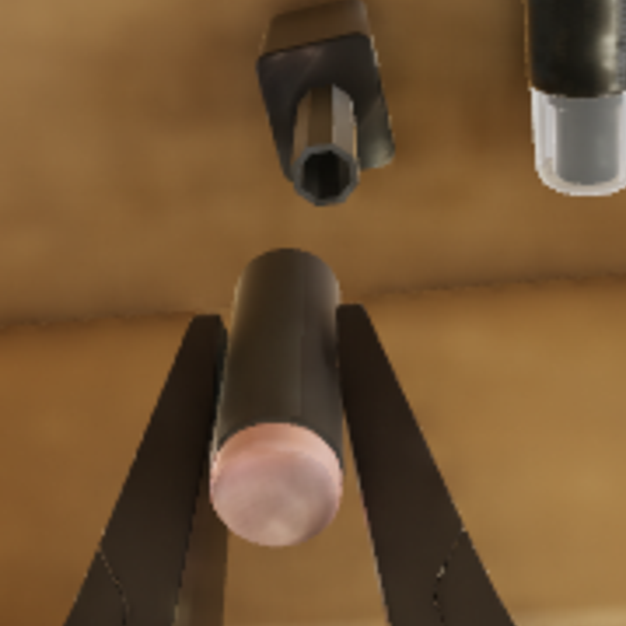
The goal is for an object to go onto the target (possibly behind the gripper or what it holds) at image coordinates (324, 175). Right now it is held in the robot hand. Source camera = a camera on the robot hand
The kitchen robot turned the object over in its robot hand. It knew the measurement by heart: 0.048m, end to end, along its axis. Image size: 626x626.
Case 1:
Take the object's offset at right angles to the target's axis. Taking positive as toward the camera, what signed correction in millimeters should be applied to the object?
+11.5 mm
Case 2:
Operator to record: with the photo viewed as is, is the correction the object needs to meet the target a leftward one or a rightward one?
Rightward
